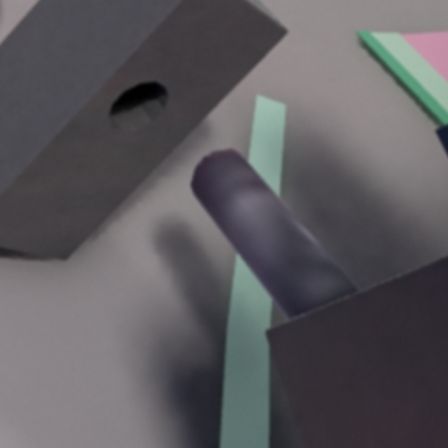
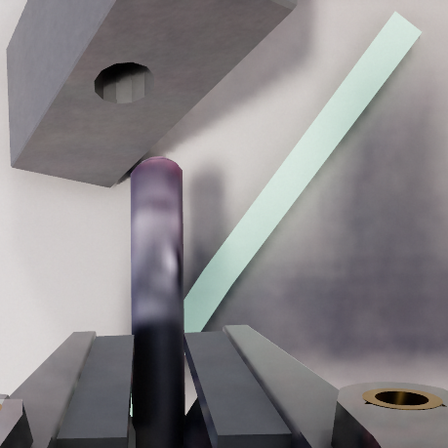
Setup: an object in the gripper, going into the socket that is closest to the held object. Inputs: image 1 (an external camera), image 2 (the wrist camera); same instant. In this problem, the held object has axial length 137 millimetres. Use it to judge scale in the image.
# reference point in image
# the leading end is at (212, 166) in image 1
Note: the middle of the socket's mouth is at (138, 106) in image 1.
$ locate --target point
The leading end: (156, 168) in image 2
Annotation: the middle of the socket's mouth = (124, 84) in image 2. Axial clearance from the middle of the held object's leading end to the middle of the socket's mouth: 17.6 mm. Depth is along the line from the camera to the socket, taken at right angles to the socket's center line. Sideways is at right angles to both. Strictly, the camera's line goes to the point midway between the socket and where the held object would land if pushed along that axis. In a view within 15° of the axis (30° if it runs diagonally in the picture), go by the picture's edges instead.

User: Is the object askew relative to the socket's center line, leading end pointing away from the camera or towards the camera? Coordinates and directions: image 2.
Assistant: Away
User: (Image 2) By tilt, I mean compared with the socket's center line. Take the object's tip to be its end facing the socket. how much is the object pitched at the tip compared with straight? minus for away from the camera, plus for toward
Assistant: -6.9°
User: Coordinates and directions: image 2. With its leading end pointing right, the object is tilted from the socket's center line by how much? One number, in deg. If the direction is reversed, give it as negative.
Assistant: 1.1
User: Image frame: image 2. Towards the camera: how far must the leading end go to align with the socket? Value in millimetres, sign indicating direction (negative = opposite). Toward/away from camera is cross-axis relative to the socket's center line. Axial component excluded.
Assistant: -1
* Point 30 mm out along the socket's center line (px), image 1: (216, 231)
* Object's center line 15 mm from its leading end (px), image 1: (259, 226)
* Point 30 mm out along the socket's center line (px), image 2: (127, 232)
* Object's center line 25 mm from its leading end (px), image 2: (156, 285)
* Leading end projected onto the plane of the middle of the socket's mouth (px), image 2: (155, 79)
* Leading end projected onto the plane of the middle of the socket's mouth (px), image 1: (167, 101)
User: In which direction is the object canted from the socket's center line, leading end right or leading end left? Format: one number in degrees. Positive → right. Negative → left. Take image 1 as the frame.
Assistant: -3.5
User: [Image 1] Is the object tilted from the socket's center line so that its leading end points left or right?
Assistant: Left
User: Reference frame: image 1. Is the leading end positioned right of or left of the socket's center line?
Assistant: Right
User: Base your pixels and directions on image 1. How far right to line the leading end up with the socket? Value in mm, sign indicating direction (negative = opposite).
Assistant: -5
